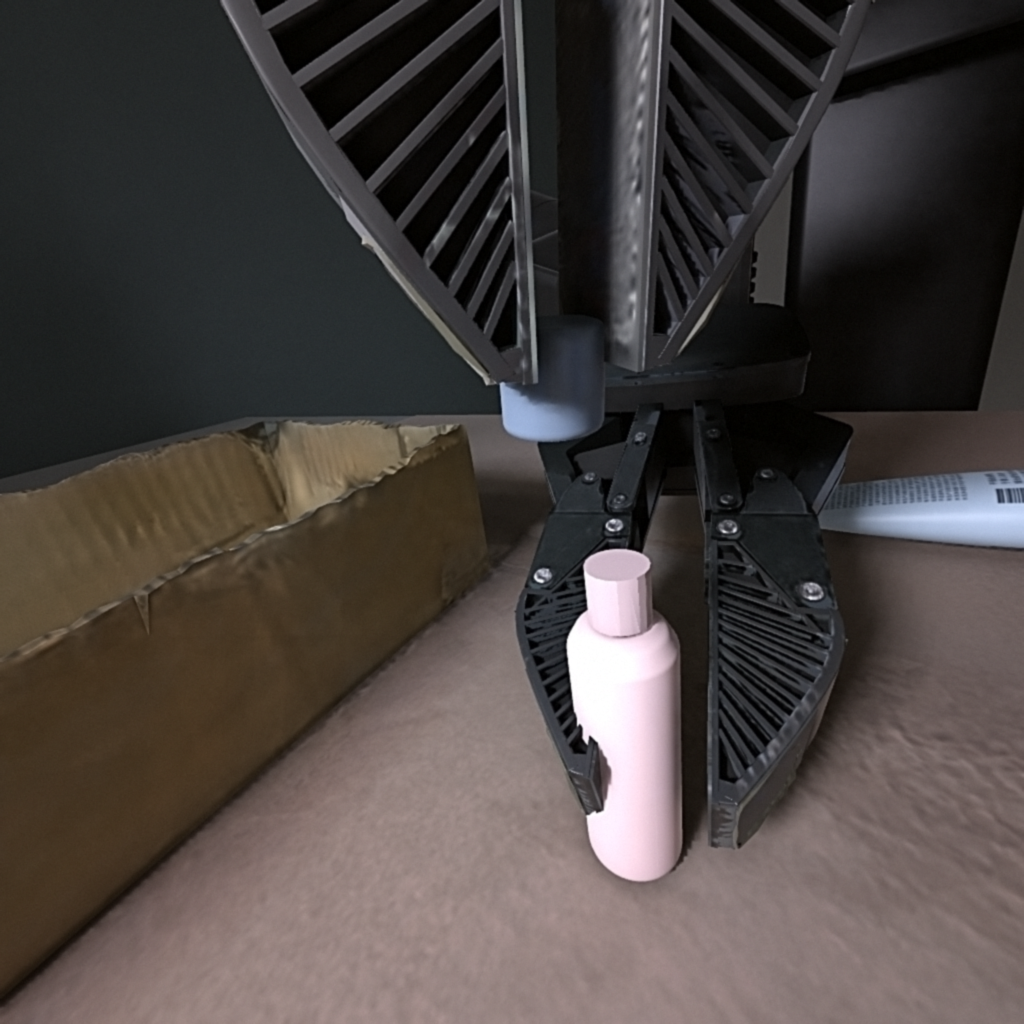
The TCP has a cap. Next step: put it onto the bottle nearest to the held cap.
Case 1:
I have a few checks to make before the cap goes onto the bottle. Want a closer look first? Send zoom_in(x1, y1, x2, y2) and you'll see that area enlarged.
zoom_in(300, 250, 730, 680)
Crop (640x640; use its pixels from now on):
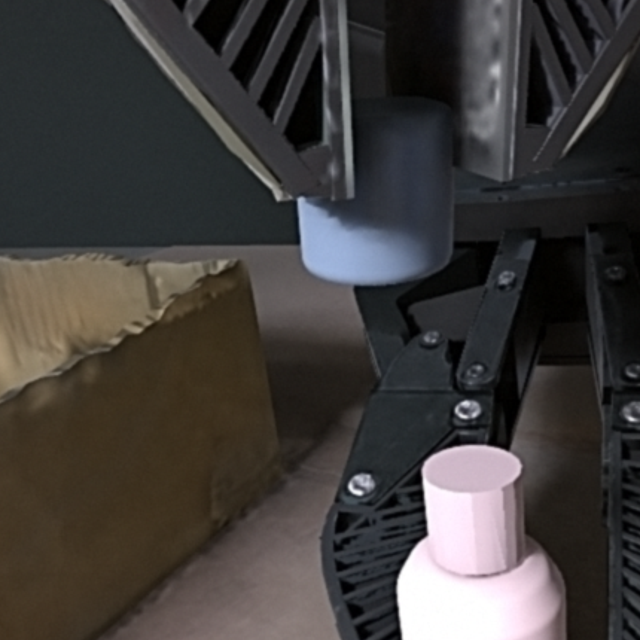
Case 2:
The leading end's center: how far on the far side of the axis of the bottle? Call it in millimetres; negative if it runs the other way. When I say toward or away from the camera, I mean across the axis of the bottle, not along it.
-2.8
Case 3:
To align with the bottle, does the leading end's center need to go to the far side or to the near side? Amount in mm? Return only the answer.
far side, 2.8 mm
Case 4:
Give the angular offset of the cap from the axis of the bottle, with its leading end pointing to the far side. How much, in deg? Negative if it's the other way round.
6
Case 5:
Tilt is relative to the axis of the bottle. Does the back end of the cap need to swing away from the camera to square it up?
Yes
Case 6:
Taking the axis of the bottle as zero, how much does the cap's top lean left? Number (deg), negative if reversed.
-4
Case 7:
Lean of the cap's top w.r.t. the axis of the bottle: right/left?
right
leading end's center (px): (377, 262)
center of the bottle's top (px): (471, 467)
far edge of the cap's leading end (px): (379, 239)
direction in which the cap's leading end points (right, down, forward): [0.07, 0.87, 0.48]
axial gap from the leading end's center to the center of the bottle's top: 26.2 mm
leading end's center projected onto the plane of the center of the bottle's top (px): (400, 484)
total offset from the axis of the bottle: 8.8 mm
